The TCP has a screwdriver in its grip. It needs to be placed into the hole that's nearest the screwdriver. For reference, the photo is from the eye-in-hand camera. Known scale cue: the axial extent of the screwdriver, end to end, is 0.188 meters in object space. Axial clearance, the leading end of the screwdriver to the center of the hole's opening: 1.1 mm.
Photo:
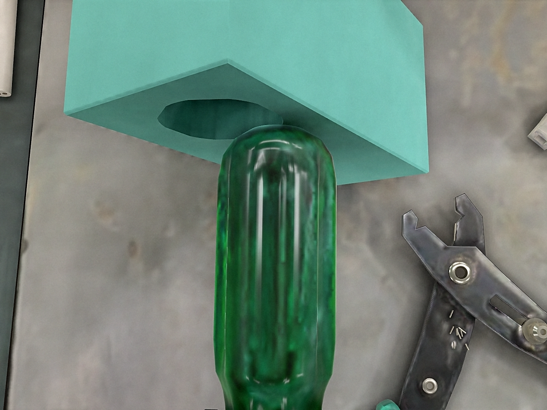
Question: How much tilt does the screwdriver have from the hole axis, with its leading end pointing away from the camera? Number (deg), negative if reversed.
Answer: -1
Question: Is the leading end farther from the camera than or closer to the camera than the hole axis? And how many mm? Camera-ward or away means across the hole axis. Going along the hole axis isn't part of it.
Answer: 1.2 mm farther
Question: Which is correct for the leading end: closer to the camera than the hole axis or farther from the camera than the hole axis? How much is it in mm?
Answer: 1.2 mm farther
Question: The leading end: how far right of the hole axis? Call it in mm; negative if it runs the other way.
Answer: 11.7
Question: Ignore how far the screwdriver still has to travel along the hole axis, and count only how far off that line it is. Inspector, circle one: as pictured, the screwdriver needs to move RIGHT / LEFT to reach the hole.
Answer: Left
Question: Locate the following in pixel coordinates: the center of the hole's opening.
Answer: (220, 121)
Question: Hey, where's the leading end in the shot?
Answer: (277, 130)
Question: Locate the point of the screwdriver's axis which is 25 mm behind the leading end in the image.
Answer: (276, 251)
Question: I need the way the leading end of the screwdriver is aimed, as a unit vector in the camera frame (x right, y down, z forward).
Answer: [0.01, -0.99, 0.17]
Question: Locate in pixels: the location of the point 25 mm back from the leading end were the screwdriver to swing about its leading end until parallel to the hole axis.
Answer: (276, 251)
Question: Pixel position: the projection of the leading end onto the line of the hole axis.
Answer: (220, 126)
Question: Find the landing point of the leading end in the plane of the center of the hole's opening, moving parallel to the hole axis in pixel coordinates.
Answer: (277, 124)
